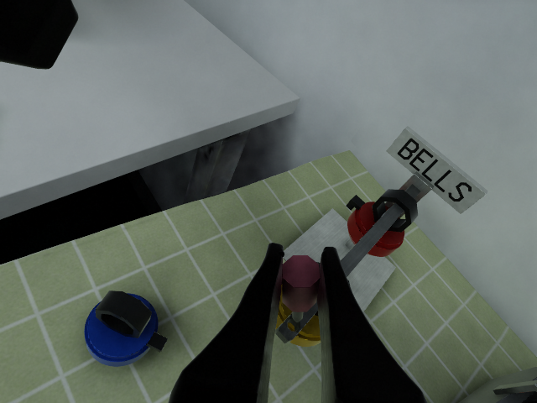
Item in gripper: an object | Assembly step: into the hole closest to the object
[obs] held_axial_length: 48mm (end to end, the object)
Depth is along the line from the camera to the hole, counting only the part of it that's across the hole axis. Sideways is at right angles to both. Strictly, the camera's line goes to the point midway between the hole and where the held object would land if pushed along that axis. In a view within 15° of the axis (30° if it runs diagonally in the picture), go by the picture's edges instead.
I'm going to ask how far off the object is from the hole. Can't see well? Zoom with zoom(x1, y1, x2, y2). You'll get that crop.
zoom(250, 260, 350, 360)
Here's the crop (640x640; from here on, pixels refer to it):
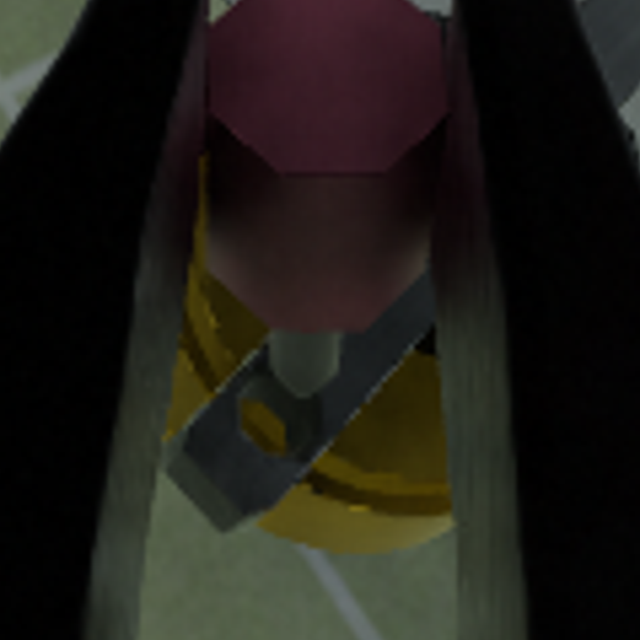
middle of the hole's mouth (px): [279, 412]
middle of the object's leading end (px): [301, 385]
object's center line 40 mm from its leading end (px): [322, 130]
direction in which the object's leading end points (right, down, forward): [0.03, 0.66, 0.75]
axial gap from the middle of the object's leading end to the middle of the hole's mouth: 4.6 mm
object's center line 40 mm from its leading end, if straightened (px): [542, 175]
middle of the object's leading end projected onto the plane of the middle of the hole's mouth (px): [279, 405]

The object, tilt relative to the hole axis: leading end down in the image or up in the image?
down

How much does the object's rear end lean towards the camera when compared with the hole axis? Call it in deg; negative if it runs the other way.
14

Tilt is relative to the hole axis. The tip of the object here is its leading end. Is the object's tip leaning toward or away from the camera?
It's leaning away from the camera.
